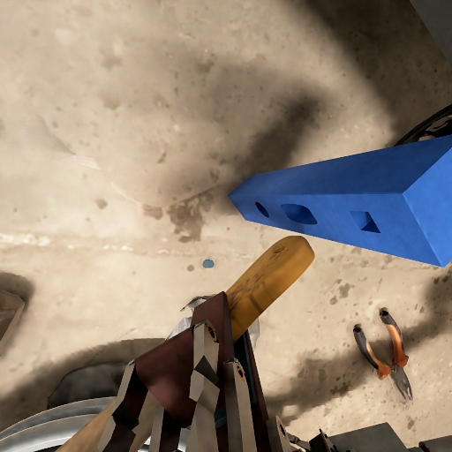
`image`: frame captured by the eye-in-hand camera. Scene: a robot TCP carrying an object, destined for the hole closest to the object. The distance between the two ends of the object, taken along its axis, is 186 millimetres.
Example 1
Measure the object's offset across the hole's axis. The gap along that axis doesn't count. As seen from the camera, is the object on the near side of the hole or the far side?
far
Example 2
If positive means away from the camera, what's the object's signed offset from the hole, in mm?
+6 mm
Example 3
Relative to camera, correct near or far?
Near
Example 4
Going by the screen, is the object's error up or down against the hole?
The error is down on the screen.
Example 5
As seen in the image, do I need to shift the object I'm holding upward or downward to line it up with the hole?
upward
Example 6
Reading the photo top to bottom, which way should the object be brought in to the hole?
Toward the top
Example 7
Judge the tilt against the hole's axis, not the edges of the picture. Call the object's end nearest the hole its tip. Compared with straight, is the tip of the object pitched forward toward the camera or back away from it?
The tip is pitched back away from the camera.
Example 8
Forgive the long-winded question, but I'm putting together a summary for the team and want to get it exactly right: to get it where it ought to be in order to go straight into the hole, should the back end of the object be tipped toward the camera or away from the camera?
Away
